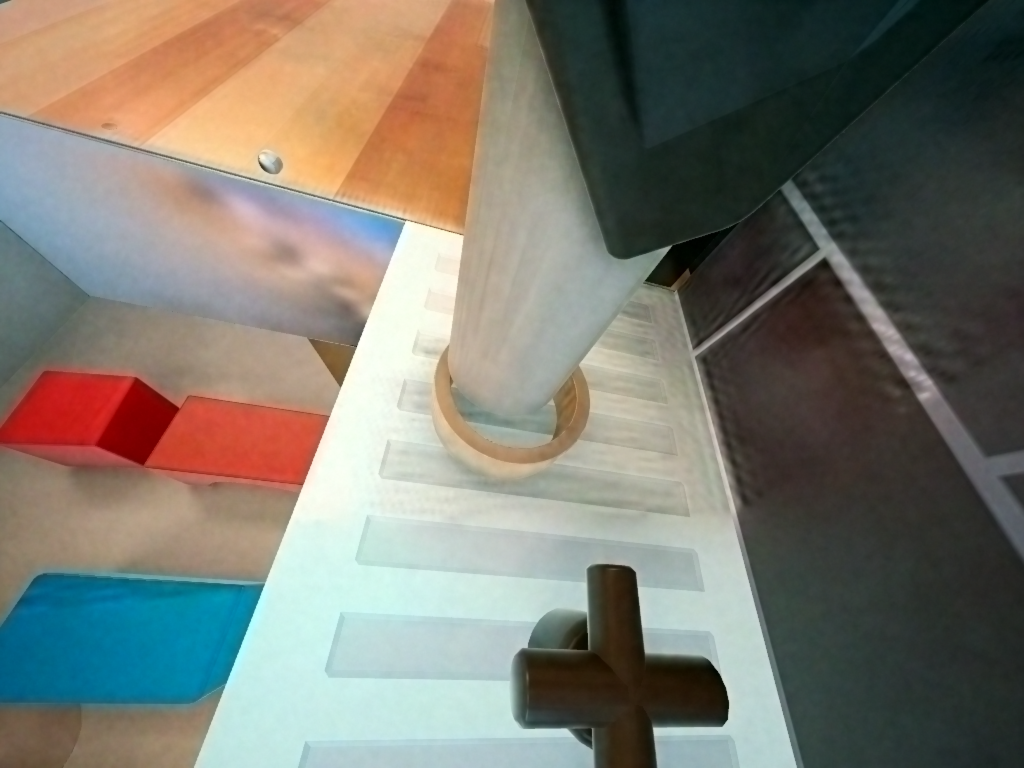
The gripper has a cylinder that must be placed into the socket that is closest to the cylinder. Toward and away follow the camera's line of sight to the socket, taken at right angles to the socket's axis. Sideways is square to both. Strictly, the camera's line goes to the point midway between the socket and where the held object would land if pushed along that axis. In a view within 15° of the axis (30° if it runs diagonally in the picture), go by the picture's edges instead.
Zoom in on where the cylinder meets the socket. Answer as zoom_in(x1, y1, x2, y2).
zoom_in(290, 180, 700, 590)
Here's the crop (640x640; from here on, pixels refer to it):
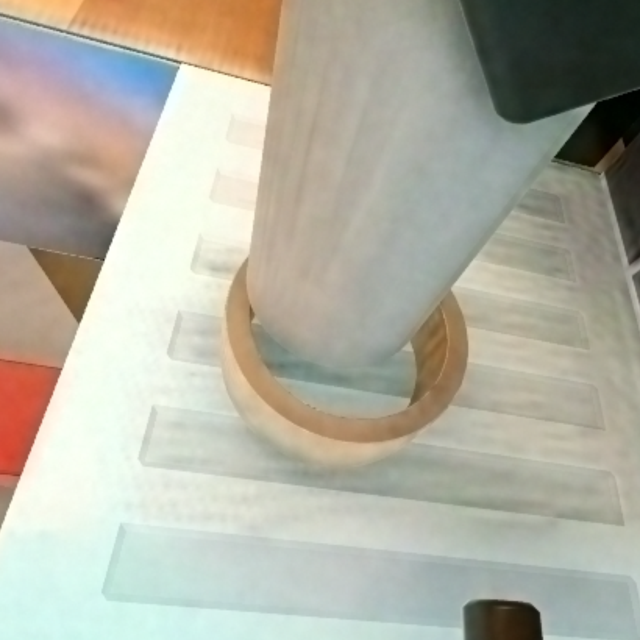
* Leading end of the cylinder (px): [337, 286]
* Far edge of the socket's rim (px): [386, 249]
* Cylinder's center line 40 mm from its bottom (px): [430, 66]
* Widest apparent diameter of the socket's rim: 203 px
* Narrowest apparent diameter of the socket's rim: 171 px
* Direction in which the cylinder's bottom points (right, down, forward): [-0.24, 0.47, 0.85]
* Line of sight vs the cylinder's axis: 34.7°
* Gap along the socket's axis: 0.19 cm
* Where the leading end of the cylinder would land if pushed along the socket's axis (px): [334, 292]
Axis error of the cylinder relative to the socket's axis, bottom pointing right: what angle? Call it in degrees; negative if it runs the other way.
0.4
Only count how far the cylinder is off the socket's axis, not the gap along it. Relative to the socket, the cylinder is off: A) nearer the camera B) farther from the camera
B
